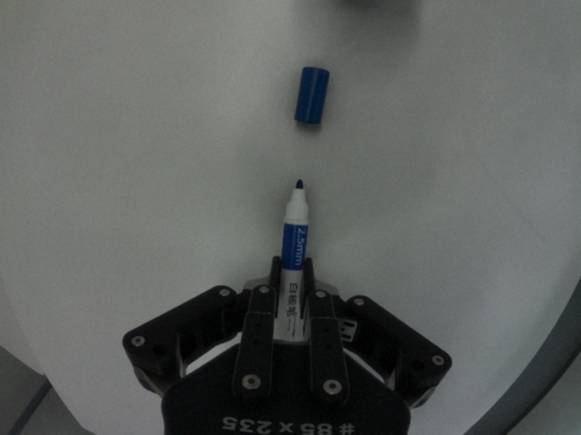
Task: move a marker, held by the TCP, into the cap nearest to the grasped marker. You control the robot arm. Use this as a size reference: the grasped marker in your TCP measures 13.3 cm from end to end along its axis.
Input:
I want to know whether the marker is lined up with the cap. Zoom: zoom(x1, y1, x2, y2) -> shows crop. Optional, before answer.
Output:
zoom(240, 80, 410, 250)
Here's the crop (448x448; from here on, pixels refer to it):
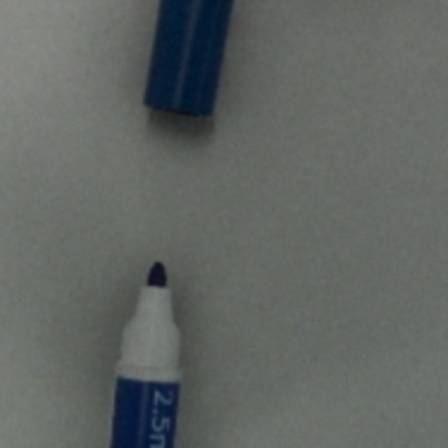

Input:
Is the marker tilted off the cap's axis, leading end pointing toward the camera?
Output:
no

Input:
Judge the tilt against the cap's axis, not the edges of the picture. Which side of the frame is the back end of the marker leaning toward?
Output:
Right
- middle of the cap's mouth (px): (177, 112)
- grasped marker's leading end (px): (158, 261)
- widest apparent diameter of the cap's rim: 61 px
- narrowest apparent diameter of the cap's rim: 3 px
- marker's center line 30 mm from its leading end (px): (146, 390)
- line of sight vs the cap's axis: 88°
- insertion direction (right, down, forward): [0.17, -0.93, -0.32]
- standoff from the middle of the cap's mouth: 34.6 mm
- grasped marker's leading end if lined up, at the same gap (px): (151, 260)
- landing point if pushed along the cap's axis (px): (185, 113)
